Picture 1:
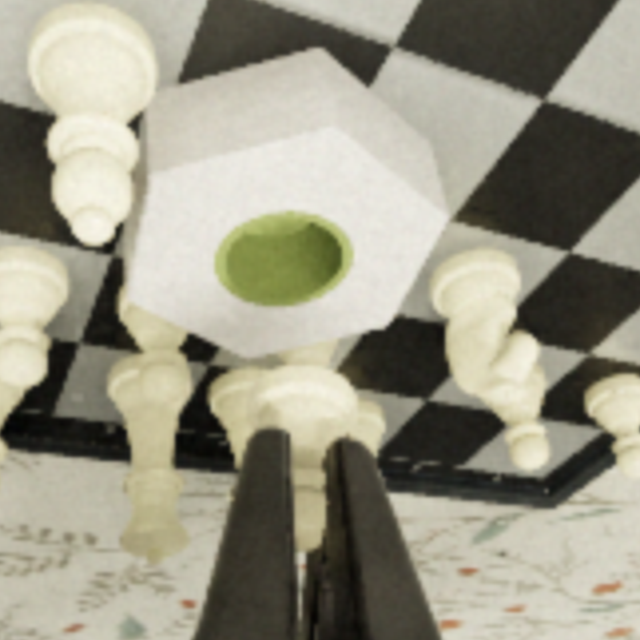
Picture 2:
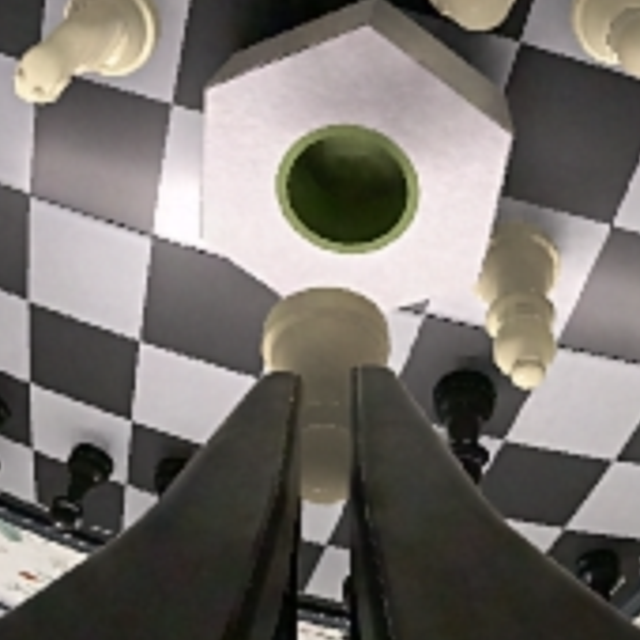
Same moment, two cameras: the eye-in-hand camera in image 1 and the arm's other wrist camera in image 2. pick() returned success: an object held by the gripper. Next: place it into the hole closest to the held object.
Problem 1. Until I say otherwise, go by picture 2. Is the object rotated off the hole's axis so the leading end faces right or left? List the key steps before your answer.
Leading end at (326, 331)
20 mm back along its center line: (325, 466)
If it were straight, that would be at (297, 451)
The difference has a component of 30.9 px right
At about 9.96 px/mm, that's 30.9 / 9.96 = 3.1 mm
Its rear end leans asin(3.1 / 20) = 9° that way, so its leading end points left
Answer: Left
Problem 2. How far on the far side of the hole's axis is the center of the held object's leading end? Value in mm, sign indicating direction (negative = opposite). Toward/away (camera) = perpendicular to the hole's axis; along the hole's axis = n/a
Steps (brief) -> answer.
Picture 2: leading end at (326, 331), hole at (346, 192)
Picture 1: leading end at (302, 399), hole at (284, 262)
Let g be the gap along the axis, d the offset away from picture 2's camera, and s the offset to the right in picture 2
s ≈ 1.8 mm
In picture 2 it looks 17.0 mm out along the axis: 0.47 g + 0.88 d - 0.02 s = 17.0
In picture 1 it looks 18.9 mm out along the axis: 0.75 g - 0.6 d - 0.29 s = 18.9
Solving: g = 29.0 mm, d = 3.9 mm
Answer: +3.9
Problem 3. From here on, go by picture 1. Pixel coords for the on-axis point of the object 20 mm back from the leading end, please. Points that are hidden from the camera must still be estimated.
(301, 519)
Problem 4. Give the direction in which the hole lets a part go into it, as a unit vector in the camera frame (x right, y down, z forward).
[-0.13, -0.87, 0.48]
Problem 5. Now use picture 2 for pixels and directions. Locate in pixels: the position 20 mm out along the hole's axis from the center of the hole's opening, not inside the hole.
(328, 263)
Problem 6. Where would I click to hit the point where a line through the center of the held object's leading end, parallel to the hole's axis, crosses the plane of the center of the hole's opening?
(353, 215)
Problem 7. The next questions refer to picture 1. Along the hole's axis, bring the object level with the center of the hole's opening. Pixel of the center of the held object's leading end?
(281, 243)
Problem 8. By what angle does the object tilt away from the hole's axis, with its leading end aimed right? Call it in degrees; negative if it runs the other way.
+6
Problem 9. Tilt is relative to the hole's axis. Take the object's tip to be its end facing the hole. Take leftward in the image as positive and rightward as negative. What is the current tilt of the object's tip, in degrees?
-6°
